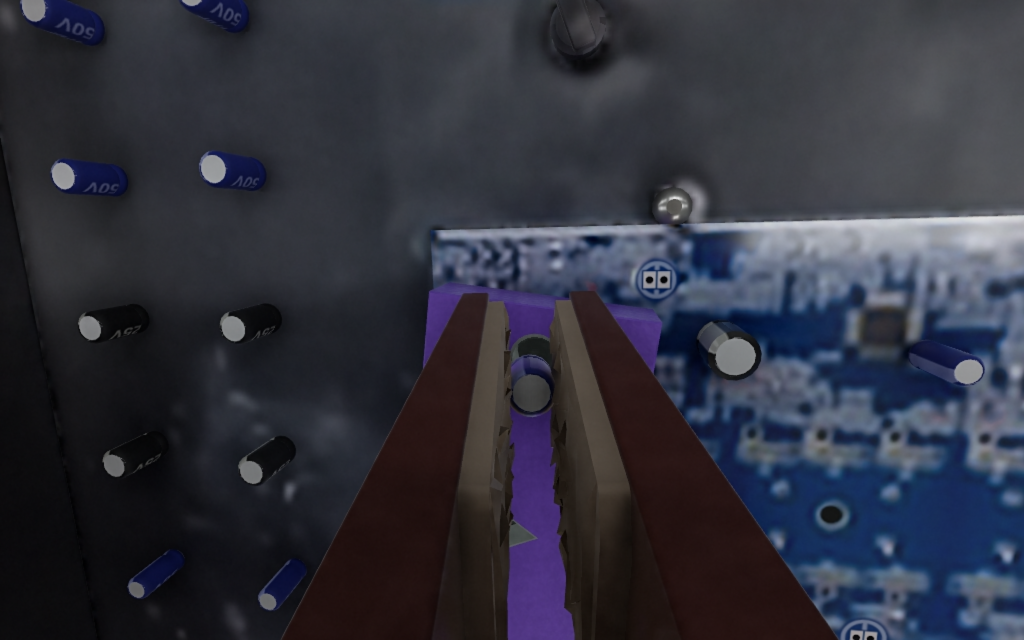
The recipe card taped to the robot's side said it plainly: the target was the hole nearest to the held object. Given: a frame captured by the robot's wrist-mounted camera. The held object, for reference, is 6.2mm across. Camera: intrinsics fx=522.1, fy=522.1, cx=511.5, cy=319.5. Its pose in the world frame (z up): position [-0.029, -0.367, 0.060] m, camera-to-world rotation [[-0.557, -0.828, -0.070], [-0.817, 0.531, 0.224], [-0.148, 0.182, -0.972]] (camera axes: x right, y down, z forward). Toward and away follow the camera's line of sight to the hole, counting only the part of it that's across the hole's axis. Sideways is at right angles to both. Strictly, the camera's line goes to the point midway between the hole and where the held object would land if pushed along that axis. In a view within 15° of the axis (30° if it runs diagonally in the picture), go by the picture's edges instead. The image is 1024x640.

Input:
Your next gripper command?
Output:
Tilt the held object's tail end 5° left and 8° away from the camera, pivoting on its leading end. Then push it straight in.
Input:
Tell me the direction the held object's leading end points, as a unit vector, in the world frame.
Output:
[0.00, 0.16, -0.99]
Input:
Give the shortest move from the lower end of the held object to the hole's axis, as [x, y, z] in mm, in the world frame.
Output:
[0.1, 0.1, 0.0]
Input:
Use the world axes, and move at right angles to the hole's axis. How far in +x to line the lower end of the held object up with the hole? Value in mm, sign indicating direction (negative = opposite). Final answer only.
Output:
0
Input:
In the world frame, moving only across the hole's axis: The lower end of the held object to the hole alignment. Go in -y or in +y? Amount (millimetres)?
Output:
0 mm
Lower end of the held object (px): (529, 375)
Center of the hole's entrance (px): (535, 359)
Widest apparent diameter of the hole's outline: 47 px
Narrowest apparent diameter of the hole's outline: 45 px
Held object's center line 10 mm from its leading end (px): (531, 391)
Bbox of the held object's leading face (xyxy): [507, 353, 551, 397]
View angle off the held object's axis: 11°
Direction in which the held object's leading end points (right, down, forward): [0.01, -0.09, 1.00]
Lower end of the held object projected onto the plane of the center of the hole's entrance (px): (536, 360)
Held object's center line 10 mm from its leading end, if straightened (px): (520, 398)
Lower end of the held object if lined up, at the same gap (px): (528, 375)
